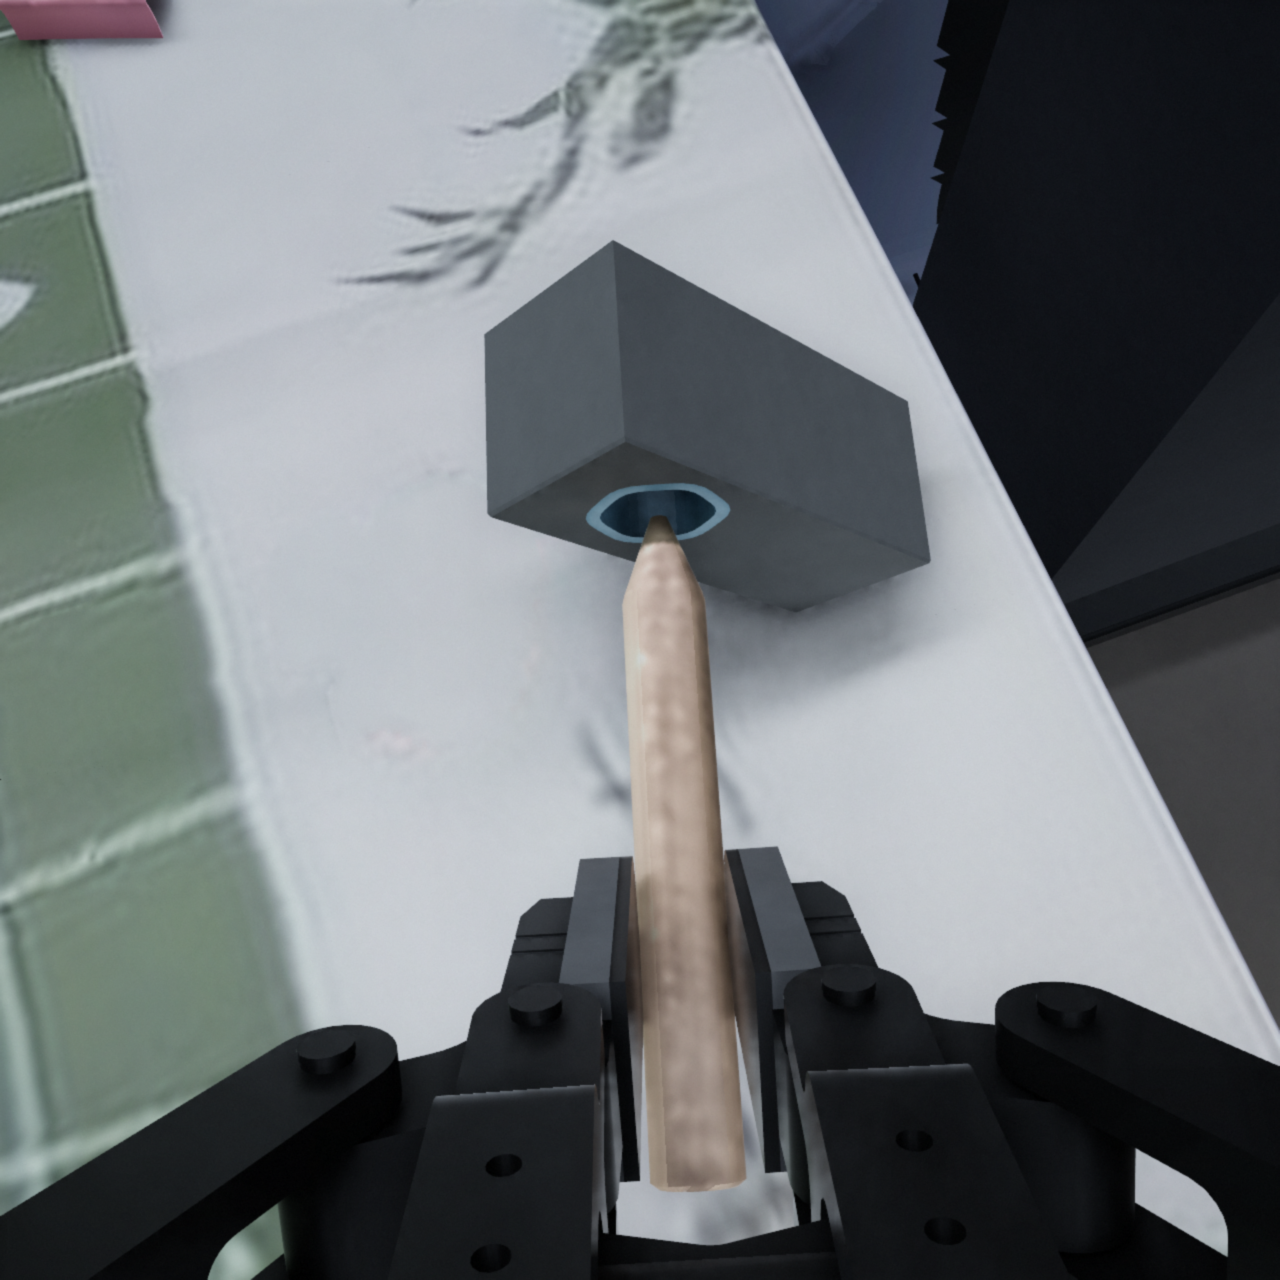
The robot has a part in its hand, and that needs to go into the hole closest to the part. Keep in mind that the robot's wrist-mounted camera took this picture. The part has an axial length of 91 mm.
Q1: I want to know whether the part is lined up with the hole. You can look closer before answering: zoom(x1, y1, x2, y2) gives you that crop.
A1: zoom(470, 430, 840, 800)
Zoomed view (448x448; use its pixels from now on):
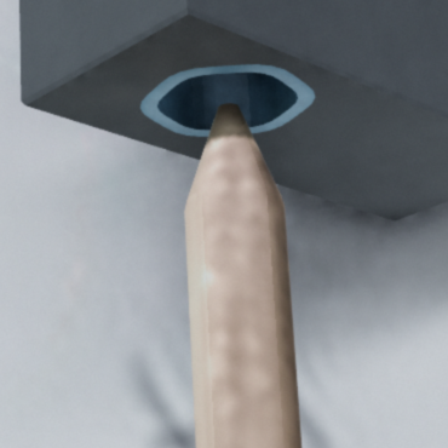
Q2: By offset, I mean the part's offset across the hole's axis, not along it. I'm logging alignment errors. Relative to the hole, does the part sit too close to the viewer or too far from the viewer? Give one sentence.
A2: It sits too close to the viewer.
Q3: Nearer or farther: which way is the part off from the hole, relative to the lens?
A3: Nearer
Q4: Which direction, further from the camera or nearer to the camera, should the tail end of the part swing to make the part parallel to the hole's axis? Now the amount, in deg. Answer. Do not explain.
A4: 0°
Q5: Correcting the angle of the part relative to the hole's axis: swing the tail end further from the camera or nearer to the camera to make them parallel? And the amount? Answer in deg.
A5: 0°
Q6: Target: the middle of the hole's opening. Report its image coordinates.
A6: (227,102)
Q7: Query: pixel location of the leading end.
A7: (228,107)
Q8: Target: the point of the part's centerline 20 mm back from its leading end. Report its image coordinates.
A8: (237,262)
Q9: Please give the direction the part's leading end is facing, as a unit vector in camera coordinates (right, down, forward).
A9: [-0.05, -0.95, 0.32]
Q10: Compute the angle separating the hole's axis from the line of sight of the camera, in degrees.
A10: 65
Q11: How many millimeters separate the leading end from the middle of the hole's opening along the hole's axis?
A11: 2.0 mm
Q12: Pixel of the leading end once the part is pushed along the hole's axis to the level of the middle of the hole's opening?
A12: (227,92)
